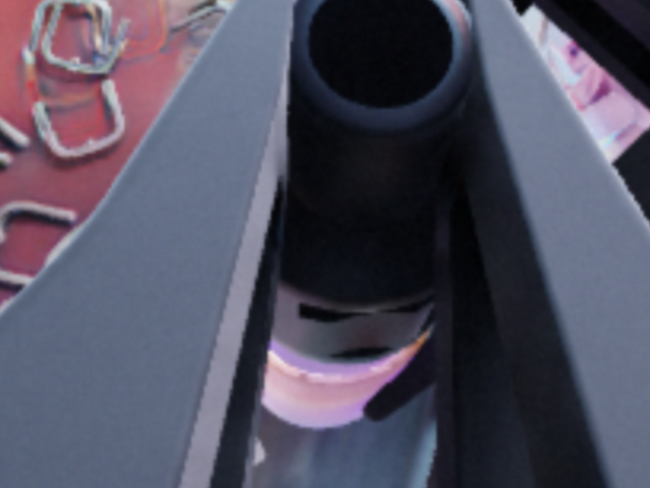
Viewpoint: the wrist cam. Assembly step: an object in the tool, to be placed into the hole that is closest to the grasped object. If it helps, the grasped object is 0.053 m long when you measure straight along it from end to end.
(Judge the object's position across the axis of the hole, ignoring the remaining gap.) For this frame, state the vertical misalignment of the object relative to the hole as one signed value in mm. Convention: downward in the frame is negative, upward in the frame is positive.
-4 mm
